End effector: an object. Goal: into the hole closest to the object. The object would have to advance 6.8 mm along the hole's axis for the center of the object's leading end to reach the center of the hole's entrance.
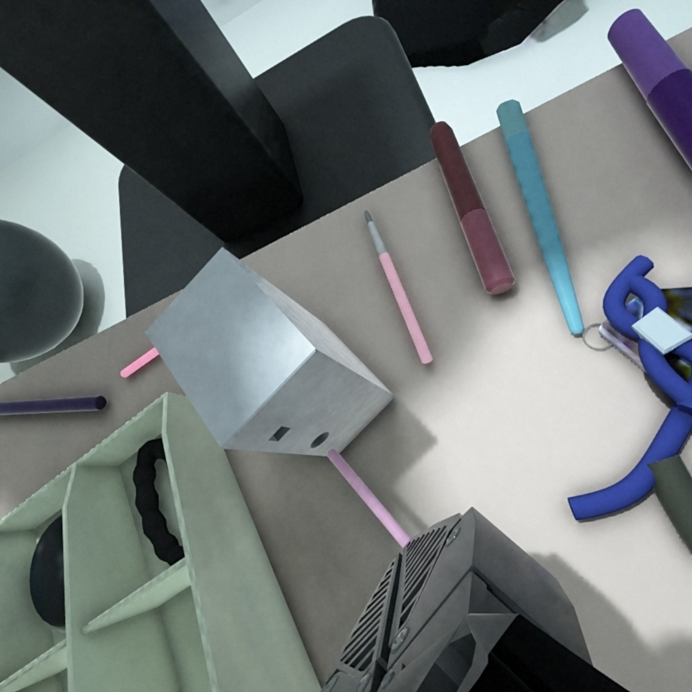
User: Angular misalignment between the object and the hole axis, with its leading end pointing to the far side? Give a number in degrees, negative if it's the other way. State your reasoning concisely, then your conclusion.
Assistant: If it were straight, the object would be seen about 73° from end-on
It's seen about 62° from end-on
Its tail end leans 73 - 62 = 11° to the near side, so its leading end points to the far side
Answer: 11

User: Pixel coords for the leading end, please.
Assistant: (330, 451)

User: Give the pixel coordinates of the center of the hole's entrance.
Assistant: (319, 440)

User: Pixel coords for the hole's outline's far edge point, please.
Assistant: (322, 443)

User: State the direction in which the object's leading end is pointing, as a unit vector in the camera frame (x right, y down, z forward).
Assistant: [-0.60, -0.54, 0.59]

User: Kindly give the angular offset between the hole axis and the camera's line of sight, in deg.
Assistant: 71°

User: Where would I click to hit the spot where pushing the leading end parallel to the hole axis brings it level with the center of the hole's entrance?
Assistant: (320, 439)

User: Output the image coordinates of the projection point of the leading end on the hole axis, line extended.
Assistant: (329, 451)

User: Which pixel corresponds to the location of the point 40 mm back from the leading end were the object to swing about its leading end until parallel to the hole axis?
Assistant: (392, 528)
